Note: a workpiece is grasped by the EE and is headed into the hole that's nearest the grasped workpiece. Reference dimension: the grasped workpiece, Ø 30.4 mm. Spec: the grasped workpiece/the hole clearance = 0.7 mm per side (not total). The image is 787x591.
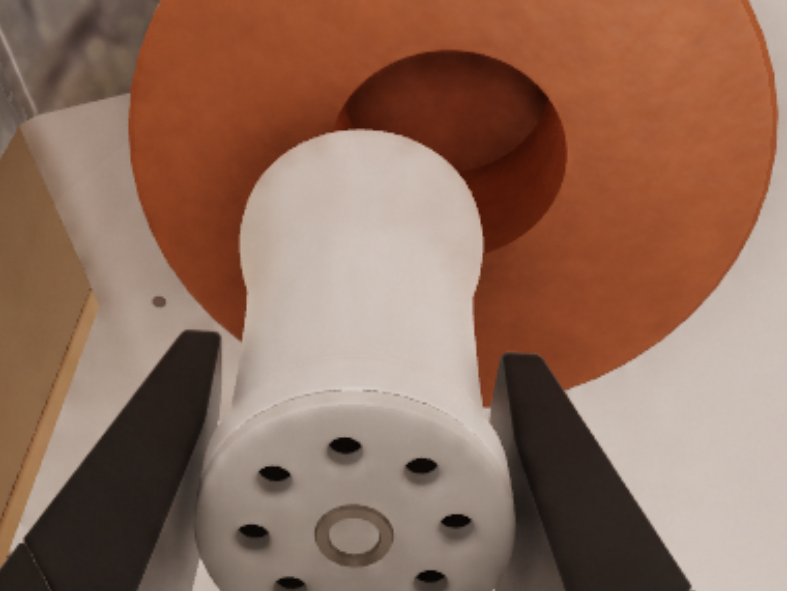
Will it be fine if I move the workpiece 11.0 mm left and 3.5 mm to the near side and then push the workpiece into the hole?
Not yet. That move goes the wrong way. Move the workpiece 11.0 mm right and 3.5 mm to the near side. Then slide it straight in.
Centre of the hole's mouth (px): [447, 159]
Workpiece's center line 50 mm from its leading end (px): [355, 495]
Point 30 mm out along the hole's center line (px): [450, 283]
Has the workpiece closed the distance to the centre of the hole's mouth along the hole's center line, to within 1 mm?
No
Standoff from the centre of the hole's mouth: 13.5 mm
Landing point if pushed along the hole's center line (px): [365, 180]
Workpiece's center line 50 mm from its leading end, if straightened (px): [339, 508]
